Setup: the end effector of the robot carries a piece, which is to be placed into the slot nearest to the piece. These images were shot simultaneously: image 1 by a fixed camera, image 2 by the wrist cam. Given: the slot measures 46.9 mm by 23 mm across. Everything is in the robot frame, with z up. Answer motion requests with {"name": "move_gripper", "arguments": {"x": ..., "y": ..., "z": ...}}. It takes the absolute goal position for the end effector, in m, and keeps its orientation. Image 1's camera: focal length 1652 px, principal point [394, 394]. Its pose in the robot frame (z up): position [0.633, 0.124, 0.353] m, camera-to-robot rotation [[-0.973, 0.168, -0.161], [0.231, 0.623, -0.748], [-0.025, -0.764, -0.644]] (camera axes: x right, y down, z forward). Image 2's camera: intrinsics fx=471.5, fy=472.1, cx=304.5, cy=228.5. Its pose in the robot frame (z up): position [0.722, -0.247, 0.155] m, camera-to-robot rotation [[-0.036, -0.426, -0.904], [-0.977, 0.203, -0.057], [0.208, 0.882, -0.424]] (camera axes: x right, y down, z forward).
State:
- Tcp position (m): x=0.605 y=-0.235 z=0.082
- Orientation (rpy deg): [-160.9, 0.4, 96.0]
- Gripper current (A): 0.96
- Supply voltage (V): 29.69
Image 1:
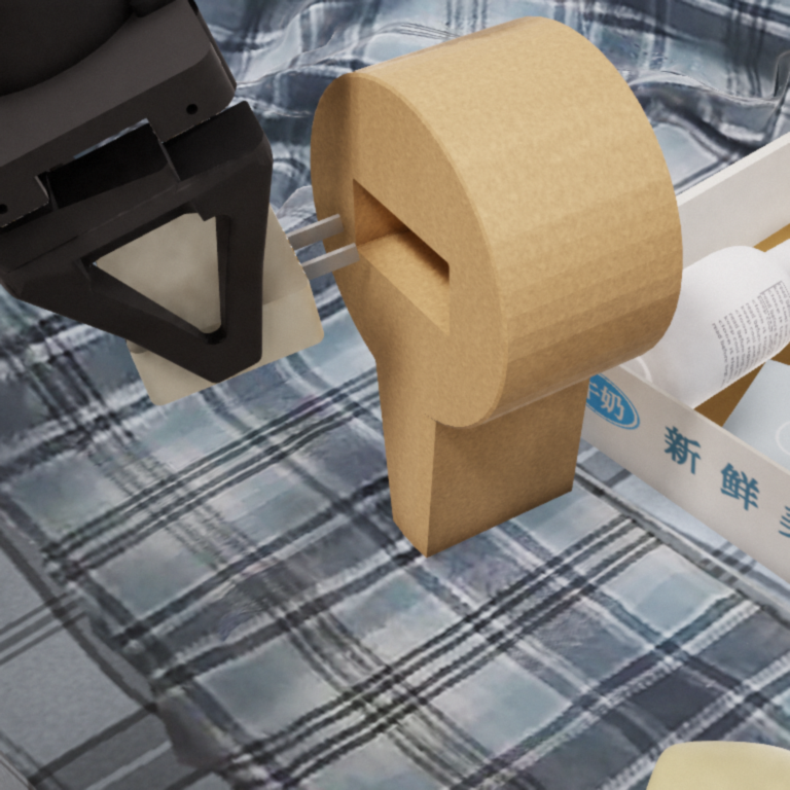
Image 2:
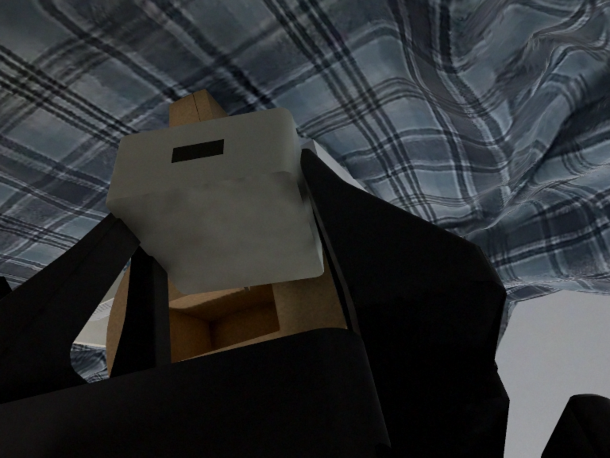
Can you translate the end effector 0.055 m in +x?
{"name": "move_gripper", "arguments": {"x": 0.660, "y": -0.235, "z": 0.082}}

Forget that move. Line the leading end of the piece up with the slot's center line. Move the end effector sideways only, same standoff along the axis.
{"name": "move_gripper", "arguments": {"x": 0.598, "y": -0.214, "z": 0.088}}
